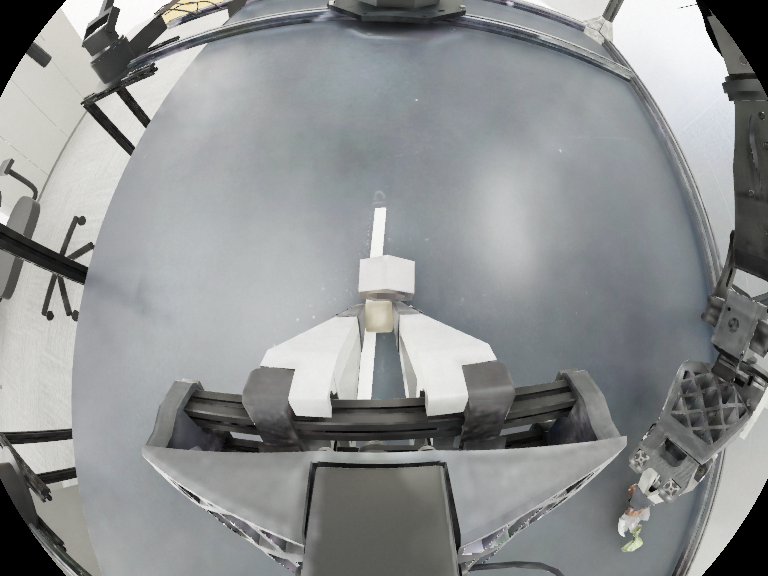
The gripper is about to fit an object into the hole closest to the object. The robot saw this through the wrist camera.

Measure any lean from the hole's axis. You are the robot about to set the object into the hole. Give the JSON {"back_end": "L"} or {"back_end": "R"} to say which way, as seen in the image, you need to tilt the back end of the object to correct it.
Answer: {"back_end": "L"}

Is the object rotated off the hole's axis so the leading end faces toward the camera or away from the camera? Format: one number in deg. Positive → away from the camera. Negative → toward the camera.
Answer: 0
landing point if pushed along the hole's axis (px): [378, 299]
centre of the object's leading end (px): [378, 301]
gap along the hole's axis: 1.6 mm
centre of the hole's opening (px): [386, 296]

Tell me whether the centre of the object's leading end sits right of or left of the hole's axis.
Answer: left

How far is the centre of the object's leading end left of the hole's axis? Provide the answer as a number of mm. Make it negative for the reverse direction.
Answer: 4.1

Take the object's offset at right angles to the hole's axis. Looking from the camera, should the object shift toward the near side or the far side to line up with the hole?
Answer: Near side
